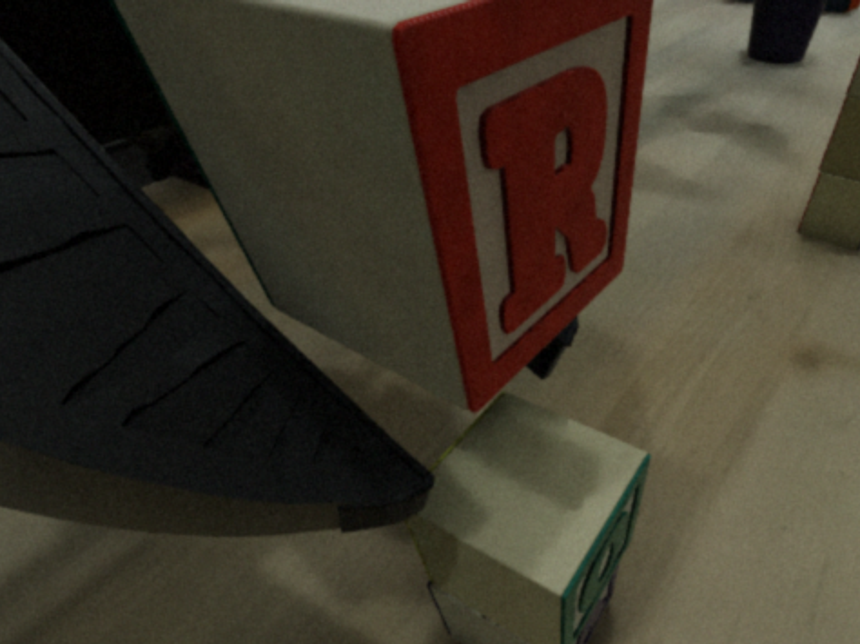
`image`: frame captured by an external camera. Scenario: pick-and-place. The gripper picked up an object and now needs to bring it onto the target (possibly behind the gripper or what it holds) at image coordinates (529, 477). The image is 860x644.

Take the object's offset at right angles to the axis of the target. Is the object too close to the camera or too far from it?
Too far
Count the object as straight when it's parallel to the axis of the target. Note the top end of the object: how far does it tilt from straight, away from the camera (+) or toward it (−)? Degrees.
-2°
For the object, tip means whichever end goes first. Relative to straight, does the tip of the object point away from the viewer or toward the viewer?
away
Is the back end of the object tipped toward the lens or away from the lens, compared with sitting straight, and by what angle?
Toward the lens, 2°
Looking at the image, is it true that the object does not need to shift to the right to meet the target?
No
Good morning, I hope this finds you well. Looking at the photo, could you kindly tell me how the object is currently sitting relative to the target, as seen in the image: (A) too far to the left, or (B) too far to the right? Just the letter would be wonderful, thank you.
A
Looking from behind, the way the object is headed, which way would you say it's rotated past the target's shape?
Clockwise.
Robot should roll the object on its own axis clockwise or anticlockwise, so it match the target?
anticlockwise
